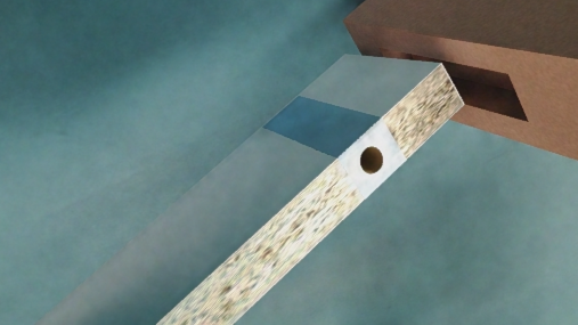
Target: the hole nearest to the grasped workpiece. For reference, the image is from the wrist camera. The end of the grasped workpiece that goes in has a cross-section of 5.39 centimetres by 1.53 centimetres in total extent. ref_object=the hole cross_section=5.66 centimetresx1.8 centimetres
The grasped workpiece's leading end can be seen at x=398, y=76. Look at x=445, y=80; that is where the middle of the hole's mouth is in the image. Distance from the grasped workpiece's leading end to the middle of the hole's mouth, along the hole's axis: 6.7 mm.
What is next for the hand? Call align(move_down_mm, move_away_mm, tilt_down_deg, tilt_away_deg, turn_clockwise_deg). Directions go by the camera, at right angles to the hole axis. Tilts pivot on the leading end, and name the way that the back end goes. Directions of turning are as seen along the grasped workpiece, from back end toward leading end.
align(11.5, -7.8, 1, 0, 7)
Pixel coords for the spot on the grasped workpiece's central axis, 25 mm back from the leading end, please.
x=344, y=124
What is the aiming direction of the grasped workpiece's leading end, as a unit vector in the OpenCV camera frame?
[0.74, -0.64, 0.20]
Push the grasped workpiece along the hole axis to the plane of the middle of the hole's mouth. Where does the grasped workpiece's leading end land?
x=412, y=63
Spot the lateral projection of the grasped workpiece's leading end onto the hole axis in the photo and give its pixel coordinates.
x=431, y=94
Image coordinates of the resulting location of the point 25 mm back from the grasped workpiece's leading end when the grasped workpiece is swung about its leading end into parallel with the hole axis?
x=345, y=125
